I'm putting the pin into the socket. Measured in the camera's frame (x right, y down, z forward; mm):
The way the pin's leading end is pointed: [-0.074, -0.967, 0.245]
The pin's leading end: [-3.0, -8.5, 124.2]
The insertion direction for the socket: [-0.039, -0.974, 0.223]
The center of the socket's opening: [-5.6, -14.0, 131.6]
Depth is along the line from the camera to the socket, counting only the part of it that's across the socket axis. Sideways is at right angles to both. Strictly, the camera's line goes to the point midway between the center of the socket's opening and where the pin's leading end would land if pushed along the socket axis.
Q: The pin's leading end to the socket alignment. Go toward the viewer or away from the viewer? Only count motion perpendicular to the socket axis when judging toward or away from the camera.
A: Away
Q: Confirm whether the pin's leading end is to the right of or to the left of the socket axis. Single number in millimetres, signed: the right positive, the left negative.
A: 2
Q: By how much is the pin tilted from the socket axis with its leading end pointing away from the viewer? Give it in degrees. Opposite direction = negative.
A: 1
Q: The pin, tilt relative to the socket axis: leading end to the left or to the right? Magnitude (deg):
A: 2° left
